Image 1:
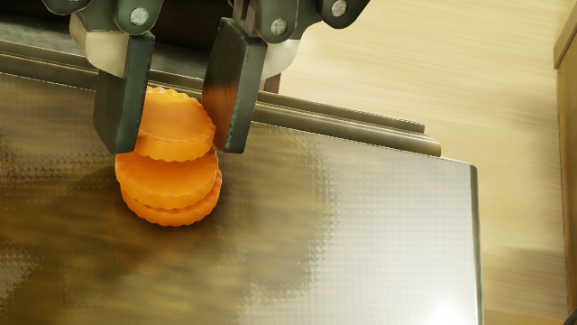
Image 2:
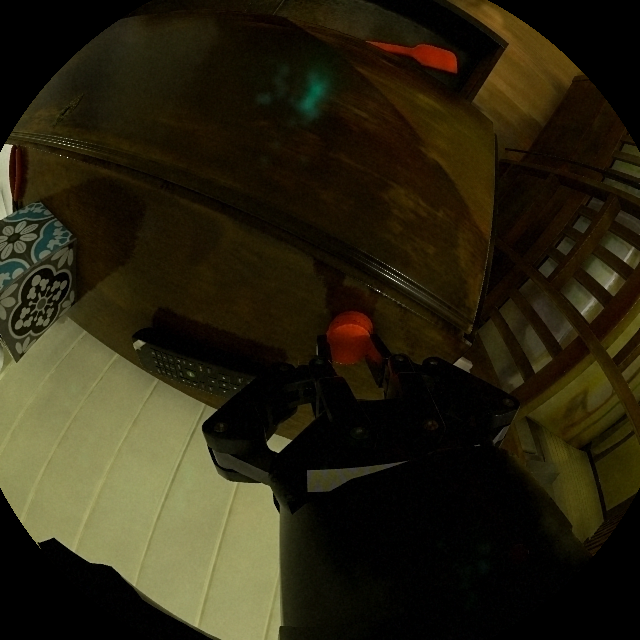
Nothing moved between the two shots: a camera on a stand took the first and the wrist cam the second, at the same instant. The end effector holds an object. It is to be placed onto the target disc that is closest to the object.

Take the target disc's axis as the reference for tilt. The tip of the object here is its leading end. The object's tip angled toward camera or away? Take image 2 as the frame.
away

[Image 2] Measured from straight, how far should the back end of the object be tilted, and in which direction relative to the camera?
11°, away from the camera

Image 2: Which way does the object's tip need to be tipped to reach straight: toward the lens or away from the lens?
Toward the lens, by 11°.

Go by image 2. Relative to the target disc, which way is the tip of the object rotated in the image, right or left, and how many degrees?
Left, 11 degrees

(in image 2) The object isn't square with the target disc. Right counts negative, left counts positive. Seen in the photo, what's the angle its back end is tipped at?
-11°

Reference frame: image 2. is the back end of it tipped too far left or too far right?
right

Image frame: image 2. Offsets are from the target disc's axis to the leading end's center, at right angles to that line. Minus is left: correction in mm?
2 mm

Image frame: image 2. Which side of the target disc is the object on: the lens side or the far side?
the lens side

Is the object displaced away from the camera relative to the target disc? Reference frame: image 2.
No
